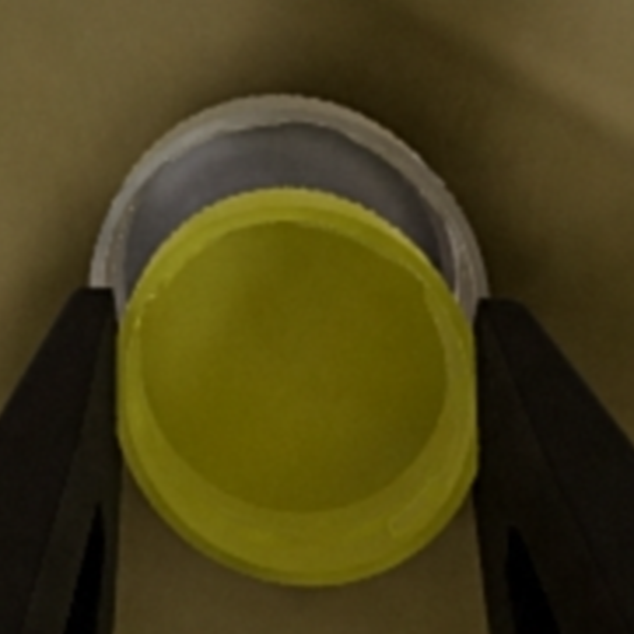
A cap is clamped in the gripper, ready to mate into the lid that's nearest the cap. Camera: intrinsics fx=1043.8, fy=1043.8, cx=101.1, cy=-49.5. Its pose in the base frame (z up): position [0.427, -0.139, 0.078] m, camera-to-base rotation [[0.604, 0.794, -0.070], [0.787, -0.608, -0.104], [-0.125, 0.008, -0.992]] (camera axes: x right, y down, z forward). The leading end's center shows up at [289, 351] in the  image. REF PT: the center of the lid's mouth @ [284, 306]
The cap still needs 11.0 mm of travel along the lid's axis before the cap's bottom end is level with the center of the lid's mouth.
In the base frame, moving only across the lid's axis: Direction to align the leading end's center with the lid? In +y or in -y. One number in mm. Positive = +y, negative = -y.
0.2
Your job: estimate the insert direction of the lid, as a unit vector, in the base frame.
[0.00, 0.00, -1.00]
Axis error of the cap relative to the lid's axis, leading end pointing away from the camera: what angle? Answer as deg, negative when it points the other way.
4
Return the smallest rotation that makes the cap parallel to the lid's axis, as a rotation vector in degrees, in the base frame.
[2, 4, 0]
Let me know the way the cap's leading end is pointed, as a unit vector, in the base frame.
[0.06, -0.03, -1.00]
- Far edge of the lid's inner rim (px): [310, 493]
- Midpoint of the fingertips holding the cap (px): [290, 337]
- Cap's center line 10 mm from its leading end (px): [294, 390]
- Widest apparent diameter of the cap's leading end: 344 px
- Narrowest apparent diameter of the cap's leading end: 324 px
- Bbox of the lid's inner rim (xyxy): [99, 119, 478, 492]
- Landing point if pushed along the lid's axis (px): [284, 308]
